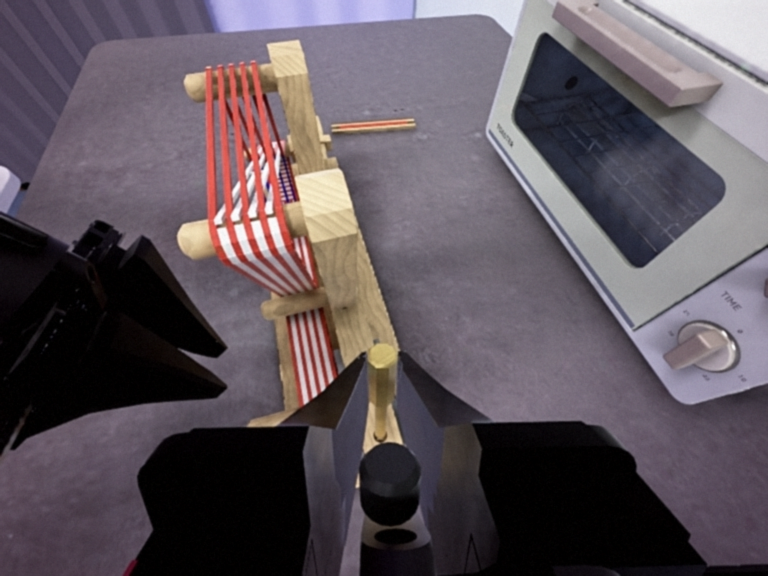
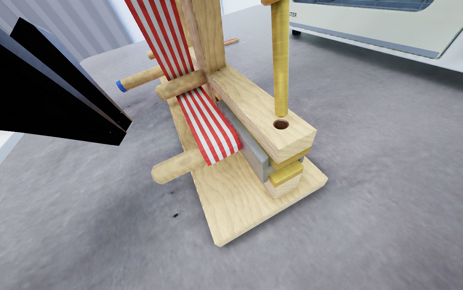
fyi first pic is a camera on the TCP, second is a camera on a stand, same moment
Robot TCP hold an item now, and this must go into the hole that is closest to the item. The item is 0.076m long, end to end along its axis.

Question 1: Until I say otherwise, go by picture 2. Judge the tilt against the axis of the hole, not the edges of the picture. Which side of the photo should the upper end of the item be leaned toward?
The right.
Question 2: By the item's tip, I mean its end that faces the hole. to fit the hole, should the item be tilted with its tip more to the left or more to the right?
left
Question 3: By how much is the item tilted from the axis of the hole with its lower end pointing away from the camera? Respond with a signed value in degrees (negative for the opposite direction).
-13
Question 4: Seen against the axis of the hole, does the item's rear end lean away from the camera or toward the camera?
away
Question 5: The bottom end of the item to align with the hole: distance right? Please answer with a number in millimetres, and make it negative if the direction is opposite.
0.2
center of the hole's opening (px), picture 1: (380, 435)
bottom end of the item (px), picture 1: (380, 433)
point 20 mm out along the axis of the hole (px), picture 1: (380, 429)
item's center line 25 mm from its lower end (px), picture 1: (380, 413)
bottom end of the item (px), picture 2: (281, 116)
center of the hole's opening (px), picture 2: (280, 123)
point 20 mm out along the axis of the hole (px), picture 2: (284, 88)
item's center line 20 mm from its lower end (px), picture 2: (280, 72)
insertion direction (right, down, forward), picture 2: [0.17, 0.63, 0.75]
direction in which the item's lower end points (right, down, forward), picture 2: [0.20, 0.79, 0.57]
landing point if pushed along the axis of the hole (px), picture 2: (280, 123)
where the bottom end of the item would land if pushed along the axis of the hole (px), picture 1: (380, 435)
